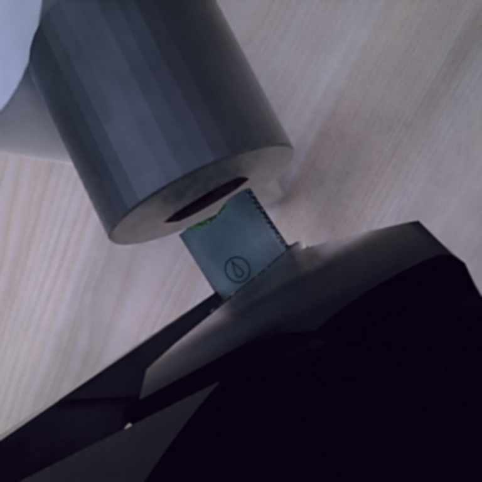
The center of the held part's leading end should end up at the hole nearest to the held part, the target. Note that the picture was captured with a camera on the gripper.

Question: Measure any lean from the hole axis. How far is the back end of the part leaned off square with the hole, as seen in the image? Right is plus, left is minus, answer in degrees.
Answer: 6°

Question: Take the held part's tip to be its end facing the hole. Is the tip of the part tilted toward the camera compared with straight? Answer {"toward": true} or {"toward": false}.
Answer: {"toward": true}
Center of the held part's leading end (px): (214, 211)
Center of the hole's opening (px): (206, 200)
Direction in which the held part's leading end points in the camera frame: [-0.54, -0.84, 0.01]
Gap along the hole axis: 3.6 mm
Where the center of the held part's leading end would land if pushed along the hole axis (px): (209, 200)
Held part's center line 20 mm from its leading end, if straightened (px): (246, 275)
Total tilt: 7°
